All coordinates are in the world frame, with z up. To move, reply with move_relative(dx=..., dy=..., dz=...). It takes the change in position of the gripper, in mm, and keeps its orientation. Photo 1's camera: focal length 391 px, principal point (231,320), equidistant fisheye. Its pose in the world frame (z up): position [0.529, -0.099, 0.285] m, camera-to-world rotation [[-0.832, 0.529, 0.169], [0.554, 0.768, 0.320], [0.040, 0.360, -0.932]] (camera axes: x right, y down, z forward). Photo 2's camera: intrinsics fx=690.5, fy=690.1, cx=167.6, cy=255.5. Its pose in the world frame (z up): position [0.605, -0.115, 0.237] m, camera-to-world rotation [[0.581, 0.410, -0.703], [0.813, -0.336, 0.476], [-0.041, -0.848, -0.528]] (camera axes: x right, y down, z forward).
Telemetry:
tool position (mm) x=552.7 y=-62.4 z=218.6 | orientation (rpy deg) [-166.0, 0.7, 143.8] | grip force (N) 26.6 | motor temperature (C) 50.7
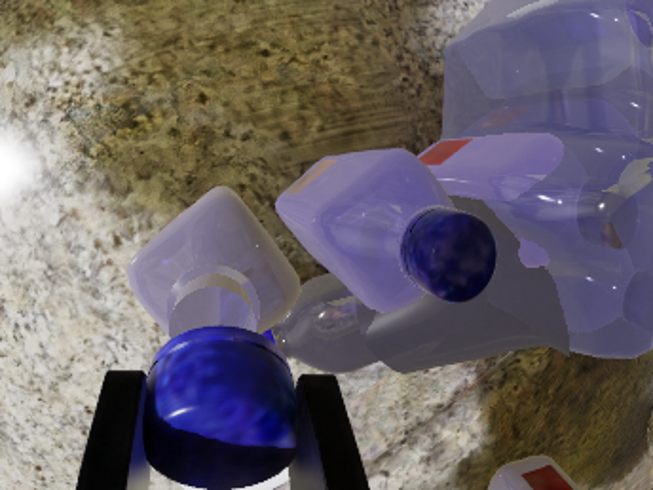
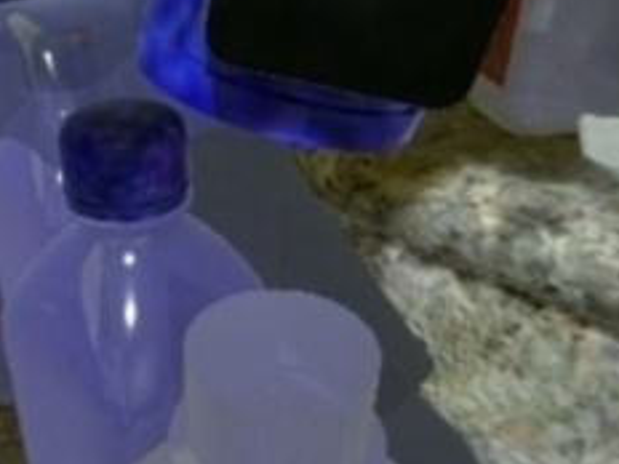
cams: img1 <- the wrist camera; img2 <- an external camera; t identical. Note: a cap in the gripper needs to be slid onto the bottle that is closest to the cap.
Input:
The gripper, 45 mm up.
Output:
move_relative(dx=0.0, dy=0.0, dz=45.0)

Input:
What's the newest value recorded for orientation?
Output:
[-166.0, 0.7, 143.8]

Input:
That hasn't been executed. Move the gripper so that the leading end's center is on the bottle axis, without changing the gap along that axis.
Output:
move_relative(dx=2.4, dy=0.6, dz=0.0)
